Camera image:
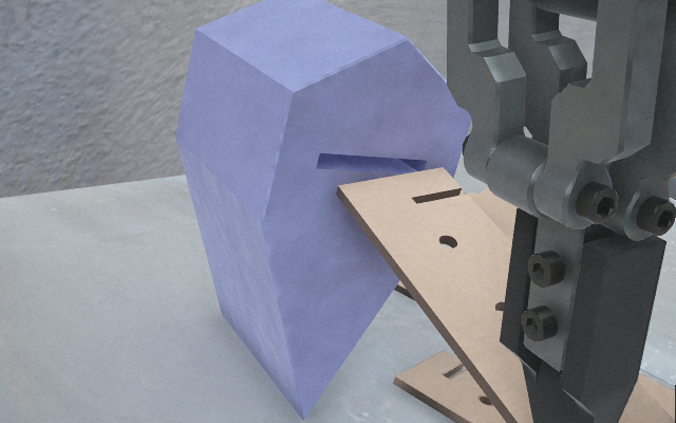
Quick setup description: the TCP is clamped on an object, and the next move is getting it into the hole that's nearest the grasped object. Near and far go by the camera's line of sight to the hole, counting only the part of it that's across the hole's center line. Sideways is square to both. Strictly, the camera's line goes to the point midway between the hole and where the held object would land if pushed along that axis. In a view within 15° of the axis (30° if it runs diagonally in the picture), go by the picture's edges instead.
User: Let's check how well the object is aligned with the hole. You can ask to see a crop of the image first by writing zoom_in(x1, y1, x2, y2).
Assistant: zoom_in(170, 40, 530, 400)
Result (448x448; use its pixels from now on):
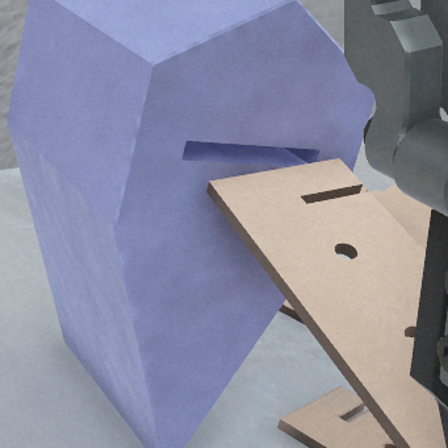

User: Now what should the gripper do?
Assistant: Swing the object's tail end 12° toward the top of the picture and 9° nearer to the camera, pivoting on its leading end. Roll it 12° clockwise, as seen from its tail end. Move the object 0.9 mm toward the top of the picture and 7.6 mm nearer to the camera. Then guide it straight in.

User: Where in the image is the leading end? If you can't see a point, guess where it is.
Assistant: (275, 174)

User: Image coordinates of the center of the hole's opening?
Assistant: (253, 154)

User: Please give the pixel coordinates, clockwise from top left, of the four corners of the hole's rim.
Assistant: (186, 140), (319, 149), (314, 167), (181, 160)

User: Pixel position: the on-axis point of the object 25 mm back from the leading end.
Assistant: (336, 248)

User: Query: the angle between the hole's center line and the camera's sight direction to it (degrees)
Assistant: 40

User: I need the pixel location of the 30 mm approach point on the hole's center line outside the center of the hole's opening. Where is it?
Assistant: (335, 211)

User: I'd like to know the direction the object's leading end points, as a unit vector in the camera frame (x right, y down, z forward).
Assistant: [-0.46, -0.63, 0.63]

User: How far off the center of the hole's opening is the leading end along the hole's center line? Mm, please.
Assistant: 1.0 mm

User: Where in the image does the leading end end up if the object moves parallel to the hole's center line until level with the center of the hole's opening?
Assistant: (272, 173)

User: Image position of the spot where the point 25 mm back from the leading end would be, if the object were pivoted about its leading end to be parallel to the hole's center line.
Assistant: (342, 221)
